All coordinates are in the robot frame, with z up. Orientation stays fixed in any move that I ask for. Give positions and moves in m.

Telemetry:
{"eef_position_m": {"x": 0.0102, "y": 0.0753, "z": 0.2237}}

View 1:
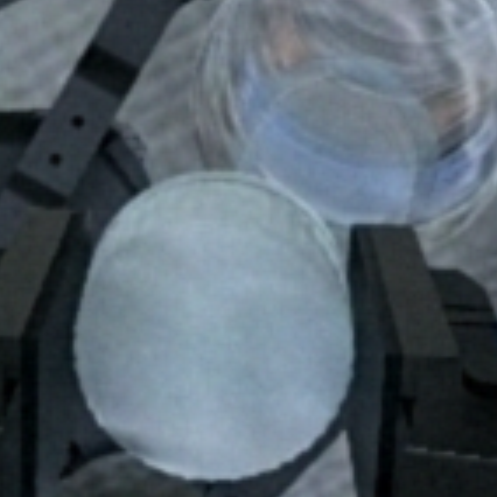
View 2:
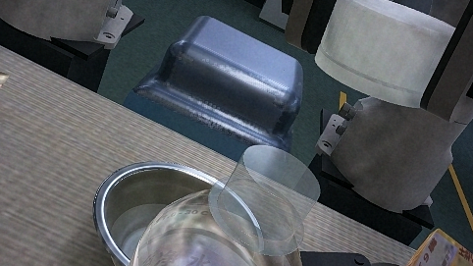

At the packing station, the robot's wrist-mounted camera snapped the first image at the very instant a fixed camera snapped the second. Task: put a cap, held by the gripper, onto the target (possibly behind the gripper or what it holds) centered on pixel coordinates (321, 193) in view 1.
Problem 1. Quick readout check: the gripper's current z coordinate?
0.2237 m
